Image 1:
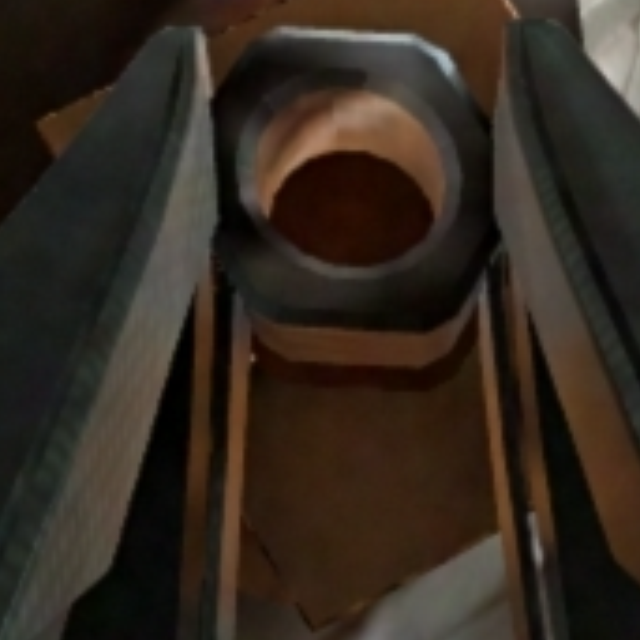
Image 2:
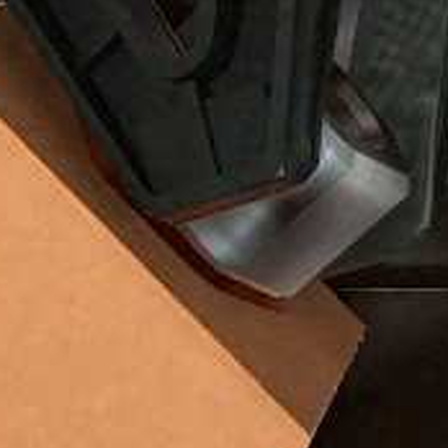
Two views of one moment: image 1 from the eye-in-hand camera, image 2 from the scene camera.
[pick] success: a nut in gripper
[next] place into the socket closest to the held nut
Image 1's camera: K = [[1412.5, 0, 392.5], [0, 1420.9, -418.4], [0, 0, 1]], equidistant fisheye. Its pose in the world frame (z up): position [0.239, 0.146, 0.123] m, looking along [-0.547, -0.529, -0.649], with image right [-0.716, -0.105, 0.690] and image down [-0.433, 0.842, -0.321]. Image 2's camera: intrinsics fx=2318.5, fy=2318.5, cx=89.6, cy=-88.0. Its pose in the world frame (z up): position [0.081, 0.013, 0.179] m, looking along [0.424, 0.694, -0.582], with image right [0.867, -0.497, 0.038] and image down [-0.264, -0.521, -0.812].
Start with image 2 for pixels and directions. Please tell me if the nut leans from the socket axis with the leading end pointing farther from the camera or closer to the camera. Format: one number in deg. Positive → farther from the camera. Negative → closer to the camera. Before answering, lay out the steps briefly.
Leading end at x=191, y=200
10 mm back along its center line: x=275, y=125
If it were straight, that would be at x=271, y=120
The difference has a component of 0.6 px closer to the camera
At about 2.44 px/mm, that's 0.6 / 2.44 = 0.2 mm
Its rear end leans asin(0.2 / 10) = 1° that way, so its leading end points farther from the camera
So: 1
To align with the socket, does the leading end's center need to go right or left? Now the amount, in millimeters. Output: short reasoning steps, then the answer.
Leading end at x=191, y=200, socket at x=179, y=206
Gap along the axis ≈ 1.2 mm
Pushed straight in, it lands at x=182, y=209
Its miss has a component of 4.8 px right
Scale that way ≈ 11.61 px/mm
Offset = 4.8 / 11.61 = 0.4 mm
So: Left, 0.4 mm
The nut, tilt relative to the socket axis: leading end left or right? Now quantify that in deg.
Left, 3 degrees
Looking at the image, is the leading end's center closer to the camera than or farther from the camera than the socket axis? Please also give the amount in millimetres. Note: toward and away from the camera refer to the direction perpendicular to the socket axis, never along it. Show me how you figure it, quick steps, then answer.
Leading end at x=191, y=200, socket at x=179, y=206
Gap along the axis ≈ 1.2 mm
Pushed straight in, it lands at x=182, y=209
Its miss has a component of 0.4 px closer to the camera
Scale that way ≈ 3.02 px/mm
Offset = 0.4 / 3.02 = 0.1 mm
So: Closer, 0.1 mm
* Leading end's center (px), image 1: x=353, y=232
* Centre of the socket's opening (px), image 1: x=354, y=241
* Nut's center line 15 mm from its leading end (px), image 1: x=349, y=173
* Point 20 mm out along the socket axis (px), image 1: x=351, y=178
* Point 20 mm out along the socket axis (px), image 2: x=339, y=44
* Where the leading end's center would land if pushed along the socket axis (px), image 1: x=353, y=235
